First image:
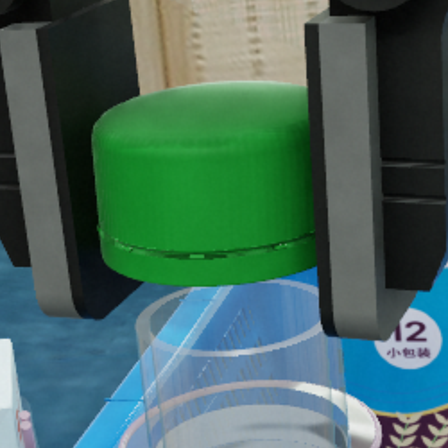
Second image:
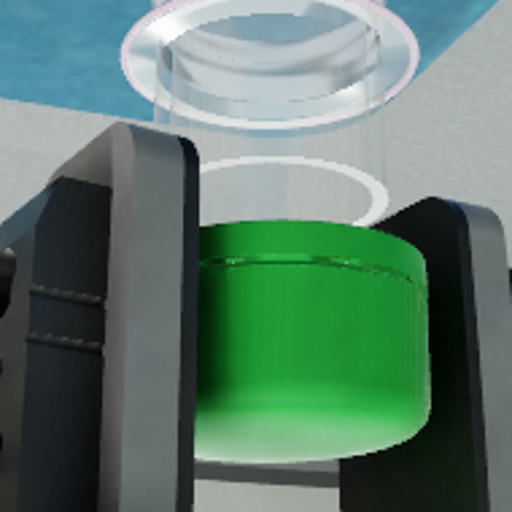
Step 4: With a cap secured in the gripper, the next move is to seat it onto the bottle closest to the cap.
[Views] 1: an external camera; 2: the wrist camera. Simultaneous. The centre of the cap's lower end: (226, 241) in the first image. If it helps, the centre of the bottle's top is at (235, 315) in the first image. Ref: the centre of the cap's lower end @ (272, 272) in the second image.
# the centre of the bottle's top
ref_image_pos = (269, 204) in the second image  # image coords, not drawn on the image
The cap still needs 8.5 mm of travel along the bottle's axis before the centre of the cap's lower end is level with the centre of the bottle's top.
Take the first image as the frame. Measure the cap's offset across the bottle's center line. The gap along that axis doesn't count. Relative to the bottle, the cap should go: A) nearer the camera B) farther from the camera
A

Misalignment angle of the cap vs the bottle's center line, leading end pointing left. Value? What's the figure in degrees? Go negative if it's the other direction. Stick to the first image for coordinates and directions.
1
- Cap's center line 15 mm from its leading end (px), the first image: (216, 123)
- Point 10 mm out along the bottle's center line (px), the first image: (227, 237)
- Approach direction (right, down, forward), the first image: [0.11, 0.95, 0.29]
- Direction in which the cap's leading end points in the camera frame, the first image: [0.09, 0.95, 0.29]
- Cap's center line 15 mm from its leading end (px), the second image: (274, 418)
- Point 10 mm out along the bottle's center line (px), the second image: (269, 294)
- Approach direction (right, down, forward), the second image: [0.02, -0.86, 0.51]
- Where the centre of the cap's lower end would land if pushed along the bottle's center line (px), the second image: (272, 194)
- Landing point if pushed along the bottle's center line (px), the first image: (233, 306)
